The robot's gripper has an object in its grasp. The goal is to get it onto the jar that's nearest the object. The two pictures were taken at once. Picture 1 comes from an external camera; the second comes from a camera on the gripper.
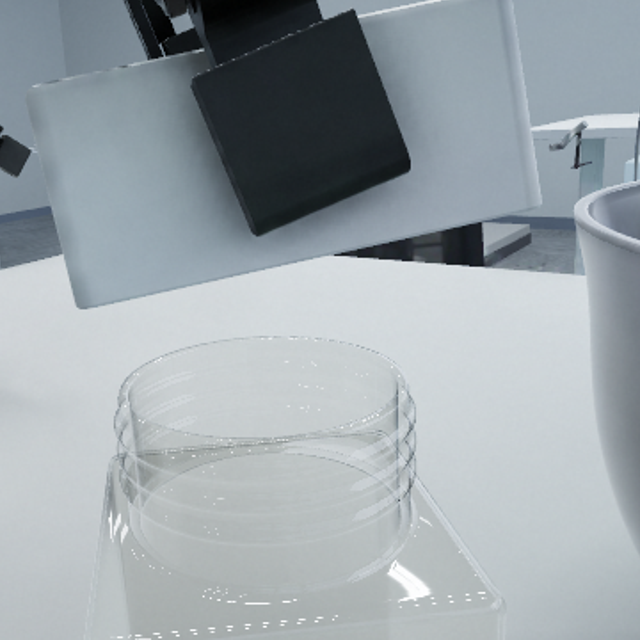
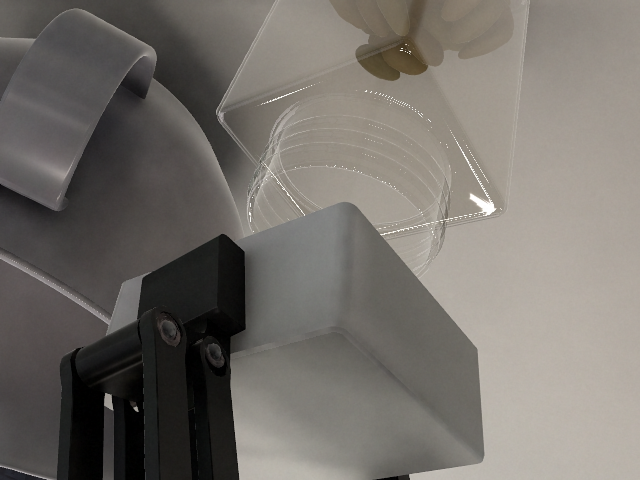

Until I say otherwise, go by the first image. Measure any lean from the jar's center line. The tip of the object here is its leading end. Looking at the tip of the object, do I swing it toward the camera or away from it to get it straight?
Away
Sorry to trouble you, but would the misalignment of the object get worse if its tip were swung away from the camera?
No
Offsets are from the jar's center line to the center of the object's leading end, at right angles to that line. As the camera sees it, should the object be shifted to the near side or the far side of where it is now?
the near side
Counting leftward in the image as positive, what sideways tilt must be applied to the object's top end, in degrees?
-9°
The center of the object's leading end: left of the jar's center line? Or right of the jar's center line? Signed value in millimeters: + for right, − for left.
+4
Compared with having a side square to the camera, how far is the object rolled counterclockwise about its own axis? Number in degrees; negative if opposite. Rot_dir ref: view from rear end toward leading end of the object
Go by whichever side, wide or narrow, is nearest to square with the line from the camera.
+7
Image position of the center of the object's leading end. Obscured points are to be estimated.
[278, 239]
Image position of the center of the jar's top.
[261, 379]
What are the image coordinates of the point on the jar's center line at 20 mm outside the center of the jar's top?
[254, 256]
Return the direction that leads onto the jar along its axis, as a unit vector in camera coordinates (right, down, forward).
[0.07, 0.97, 0.23]
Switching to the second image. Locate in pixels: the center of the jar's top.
[339, 234]
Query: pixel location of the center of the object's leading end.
[304, 318]
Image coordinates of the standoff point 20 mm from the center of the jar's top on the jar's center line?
[318, 304]
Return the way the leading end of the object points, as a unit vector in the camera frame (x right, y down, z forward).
[0.08, -0.77, 0.63]
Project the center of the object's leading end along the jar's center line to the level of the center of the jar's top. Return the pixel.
[328, 242]
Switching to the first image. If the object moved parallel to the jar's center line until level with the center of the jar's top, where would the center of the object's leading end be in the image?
[284, 373]
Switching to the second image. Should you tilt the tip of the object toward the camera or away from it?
toward
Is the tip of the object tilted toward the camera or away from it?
away
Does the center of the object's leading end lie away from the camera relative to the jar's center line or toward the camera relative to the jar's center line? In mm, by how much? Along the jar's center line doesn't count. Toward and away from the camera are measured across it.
away, 4 mm
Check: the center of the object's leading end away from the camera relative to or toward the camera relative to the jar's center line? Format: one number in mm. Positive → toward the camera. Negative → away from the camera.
-4
